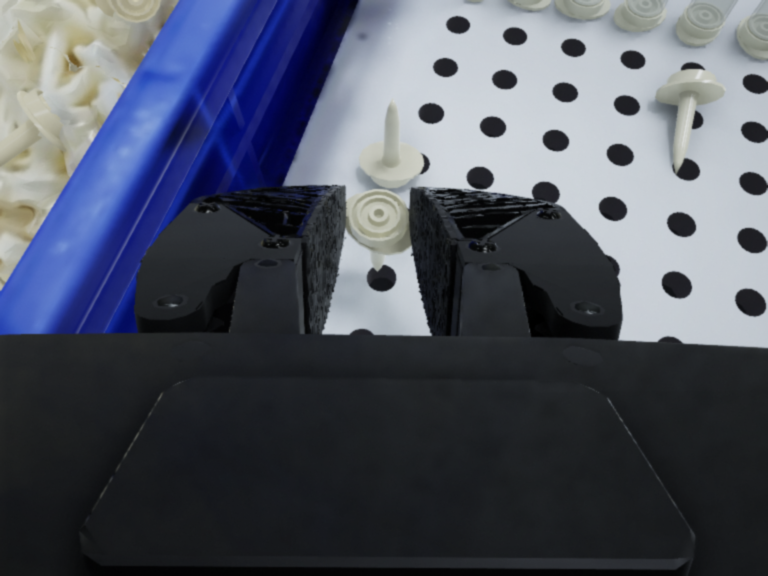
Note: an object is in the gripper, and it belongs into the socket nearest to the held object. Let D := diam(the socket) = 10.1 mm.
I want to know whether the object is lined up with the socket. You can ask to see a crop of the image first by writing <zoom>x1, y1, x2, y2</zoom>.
<zoom>310, 210, 410, 310</zoom>
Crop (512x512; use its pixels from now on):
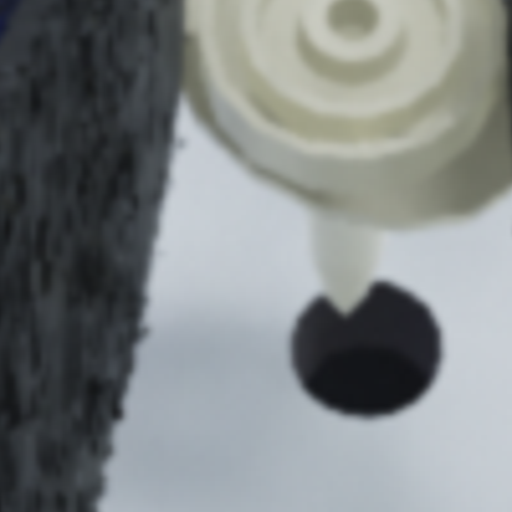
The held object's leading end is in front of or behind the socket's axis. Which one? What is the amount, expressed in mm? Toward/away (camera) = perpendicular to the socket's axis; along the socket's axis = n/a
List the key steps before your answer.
Leading end at (344, 315), socket at (366, 348)
Gap along the axis ≈ 1.7 mm
Pushed straight in, it lands at (344, 326)
Its miss has a component of 22.2 px away from the viewer
Scale that way ≈ 13.56 px/mm
Offset = 22.2 / 13.56 = 1.6 mm
So: behind, 1.6 mm
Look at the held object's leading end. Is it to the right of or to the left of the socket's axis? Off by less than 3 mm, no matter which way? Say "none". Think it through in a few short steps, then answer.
Leading end at (344, 315), socket at (366, 348)
Gap along the axis ≈ 1.7 mm
Pushed straight in, it lands at (344, 326)
Its miss has a component of 21.6 px to the left
Scale that way ≈ 14.89 px/mm
Offset = 21.6 / 14.89 = 1.5 mm
So: none
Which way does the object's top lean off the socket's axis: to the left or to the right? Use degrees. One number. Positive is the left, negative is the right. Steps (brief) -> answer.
Leading end at (344, 315)
30 mm back along its center line: (350, 94)
If it were straight, that would be at (338, 96)
The difference has a component of 11.5 px to the right
At about 17.44 px/mm, that's 11.5 / 17.44 = 0.7 mm
Its top leans asin(0.7 / 30) = 1° that way, so its leading end points to the left
So: -1
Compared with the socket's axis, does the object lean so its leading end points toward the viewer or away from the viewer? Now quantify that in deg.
0°
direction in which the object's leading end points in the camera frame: [-0.02, 0.40, 0.92]
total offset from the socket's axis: 2.2 mm
